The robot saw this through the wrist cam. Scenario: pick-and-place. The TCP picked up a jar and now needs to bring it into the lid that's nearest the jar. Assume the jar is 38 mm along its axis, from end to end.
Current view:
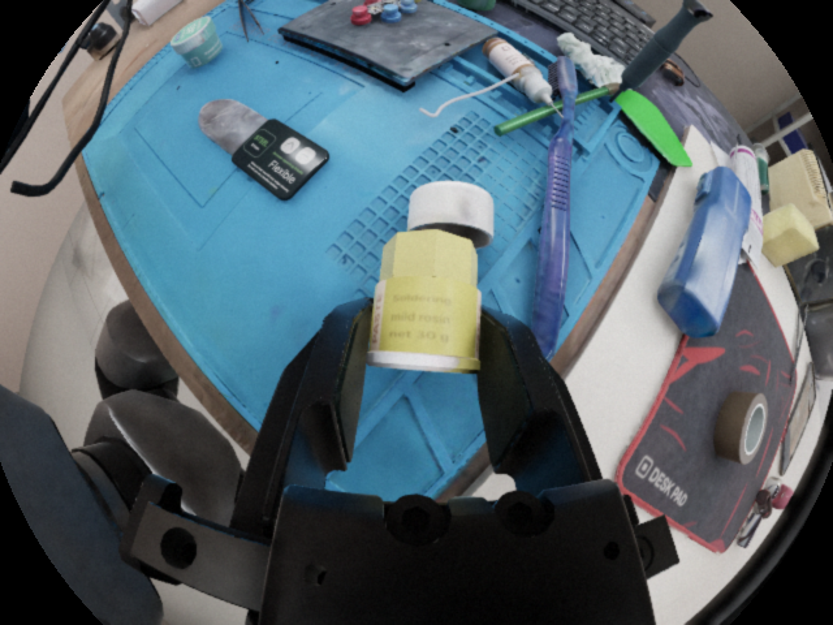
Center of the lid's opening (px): (449, 238)
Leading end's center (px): (431, 250)
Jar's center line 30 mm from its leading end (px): (424, 343)
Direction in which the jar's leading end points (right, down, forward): [0.08, -0.98, 0.19]
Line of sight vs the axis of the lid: 71 degrees
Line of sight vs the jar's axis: 67 degrees
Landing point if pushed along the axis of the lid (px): (433, 217)
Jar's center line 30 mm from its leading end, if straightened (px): (424, 343)
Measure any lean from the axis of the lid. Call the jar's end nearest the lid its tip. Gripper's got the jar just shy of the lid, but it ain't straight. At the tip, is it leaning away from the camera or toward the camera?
Away
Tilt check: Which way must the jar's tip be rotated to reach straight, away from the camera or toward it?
The tip must be rotated 7° toward the camera.
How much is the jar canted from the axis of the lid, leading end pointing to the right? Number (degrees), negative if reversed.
0
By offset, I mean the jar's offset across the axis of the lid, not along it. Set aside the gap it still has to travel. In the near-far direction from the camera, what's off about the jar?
It's too near the camera.
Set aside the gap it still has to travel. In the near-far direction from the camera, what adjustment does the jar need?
Move it farther from the camera.
